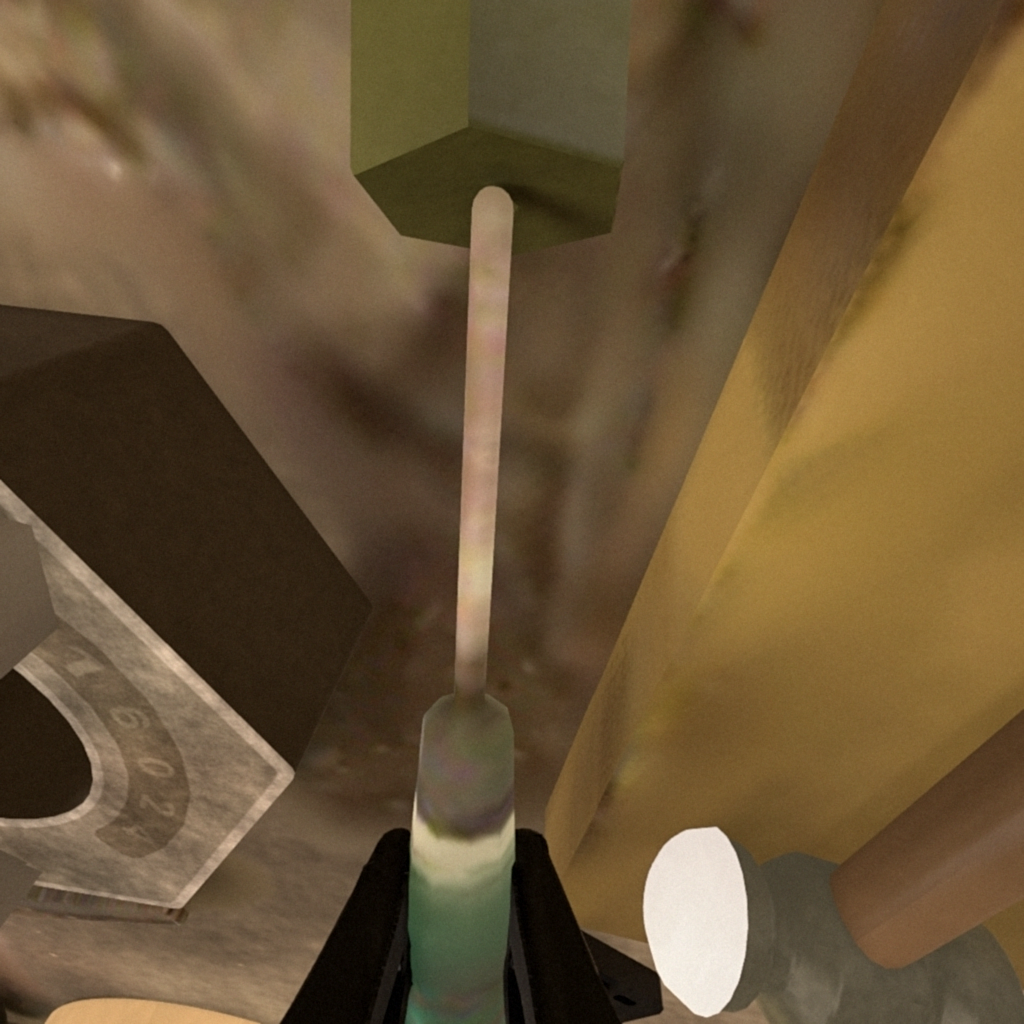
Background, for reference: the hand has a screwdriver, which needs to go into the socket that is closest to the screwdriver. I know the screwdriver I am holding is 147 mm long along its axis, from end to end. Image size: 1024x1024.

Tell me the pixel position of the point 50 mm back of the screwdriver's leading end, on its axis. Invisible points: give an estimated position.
(471, 643)
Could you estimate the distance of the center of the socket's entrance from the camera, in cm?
6.6 cm
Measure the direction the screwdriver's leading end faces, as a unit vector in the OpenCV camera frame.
[0.07, -0.94, -0.33]
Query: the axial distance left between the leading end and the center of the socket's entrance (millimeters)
1 mm
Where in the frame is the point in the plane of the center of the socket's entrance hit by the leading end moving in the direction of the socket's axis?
(494, 180)
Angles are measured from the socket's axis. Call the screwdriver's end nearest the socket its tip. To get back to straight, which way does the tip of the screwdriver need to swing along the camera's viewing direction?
Away from the camera
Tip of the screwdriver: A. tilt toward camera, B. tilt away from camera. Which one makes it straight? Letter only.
B
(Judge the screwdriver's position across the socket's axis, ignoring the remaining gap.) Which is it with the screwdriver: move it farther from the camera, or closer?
Move it farther from the camera, 6 mm.
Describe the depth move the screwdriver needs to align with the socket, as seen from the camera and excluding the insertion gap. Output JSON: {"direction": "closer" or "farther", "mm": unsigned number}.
{"direction": "farther", "mm": 6}
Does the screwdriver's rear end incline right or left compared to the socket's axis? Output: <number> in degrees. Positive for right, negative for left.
-1.5
